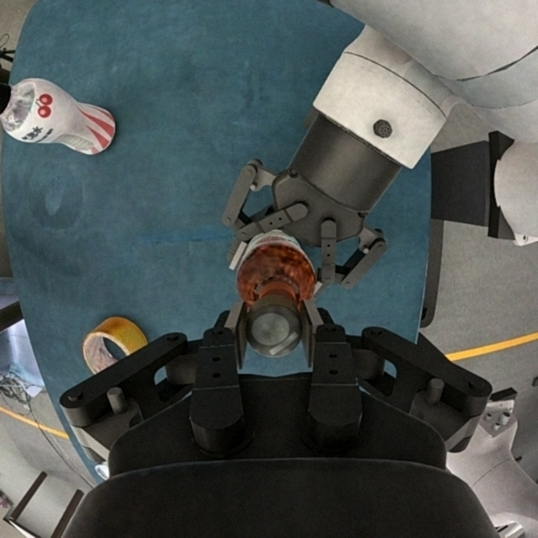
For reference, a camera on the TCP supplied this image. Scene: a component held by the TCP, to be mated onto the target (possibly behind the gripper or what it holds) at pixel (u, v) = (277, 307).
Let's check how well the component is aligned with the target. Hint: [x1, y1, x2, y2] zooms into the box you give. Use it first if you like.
[210, 260, 320, 370]
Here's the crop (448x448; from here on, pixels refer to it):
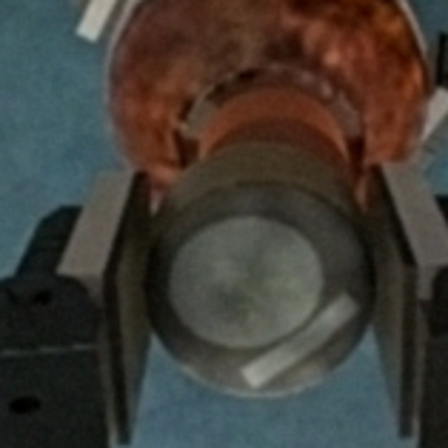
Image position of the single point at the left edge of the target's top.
(195, 197)
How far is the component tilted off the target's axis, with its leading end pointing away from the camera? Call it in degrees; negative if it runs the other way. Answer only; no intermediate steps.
5
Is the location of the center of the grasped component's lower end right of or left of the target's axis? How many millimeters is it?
Left, 3 mm
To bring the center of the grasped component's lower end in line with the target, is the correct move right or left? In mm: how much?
Right, 3 mm
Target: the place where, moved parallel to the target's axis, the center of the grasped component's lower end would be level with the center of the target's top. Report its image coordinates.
(256, 190)
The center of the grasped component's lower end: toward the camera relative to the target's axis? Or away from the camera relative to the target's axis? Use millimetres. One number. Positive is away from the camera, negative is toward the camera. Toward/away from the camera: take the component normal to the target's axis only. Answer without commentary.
0
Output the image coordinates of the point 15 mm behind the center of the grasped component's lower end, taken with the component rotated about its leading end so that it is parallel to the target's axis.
(261, 297)
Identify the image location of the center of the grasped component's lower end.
(259, 249)
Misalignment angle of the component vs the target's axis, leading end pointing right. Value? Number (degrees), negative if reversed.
0
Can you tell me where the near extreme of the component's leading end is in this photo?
(251, 142)
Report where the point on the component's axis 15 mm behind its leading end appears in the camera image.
(260, 287)
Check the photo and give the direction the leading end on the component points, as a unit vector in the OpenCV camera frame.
[0.00, -0.14, 0.99]
